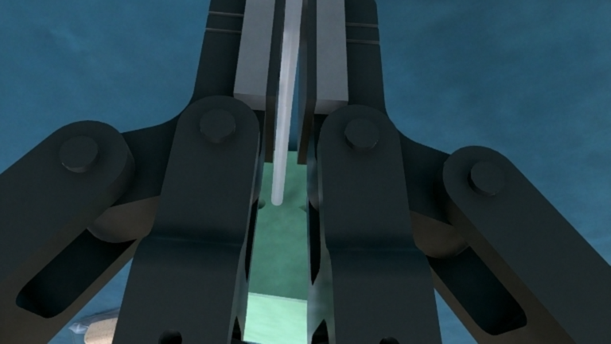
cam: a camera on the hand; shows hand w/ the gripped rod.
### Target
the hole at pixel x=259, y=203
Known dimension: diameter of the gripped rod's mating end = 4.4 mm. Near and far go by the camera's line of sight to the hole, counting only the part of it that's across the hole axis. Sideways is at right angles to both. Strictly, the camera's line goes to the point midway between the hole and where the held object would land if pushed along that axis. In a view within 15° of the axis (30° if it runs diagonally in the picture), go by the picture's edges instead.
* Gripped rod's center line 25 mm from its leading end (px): (279, 166)
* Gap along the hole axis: 3.7 mm
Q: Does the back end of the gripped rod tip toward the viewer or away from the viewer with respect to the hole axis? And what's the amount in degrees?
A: 13 degrees toward
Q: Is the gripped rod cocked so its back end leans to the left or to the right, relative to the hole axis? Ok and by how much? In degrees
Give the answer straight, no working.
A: 11 degrees right
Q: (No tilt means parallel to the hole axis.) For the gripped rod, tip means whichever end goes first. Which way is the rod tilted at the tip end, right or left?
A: Left
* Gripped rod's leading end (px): (276, 201)
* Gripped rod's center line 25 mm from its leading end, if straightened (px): (261, 159)
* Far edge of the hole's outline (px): (257, 199)
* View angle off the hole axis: 39 degrees
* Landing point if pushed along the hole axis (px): (278, 206)
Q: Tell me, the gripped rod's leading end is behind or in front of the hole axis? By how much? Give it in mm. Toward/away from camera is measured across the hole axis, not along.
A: 5.2 mm in front
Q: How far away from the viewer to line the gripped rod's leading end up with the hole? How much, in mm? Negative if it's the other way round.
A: 5.2
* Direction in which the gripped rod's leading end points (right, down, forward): [-0.09, 0.53, 0.84]
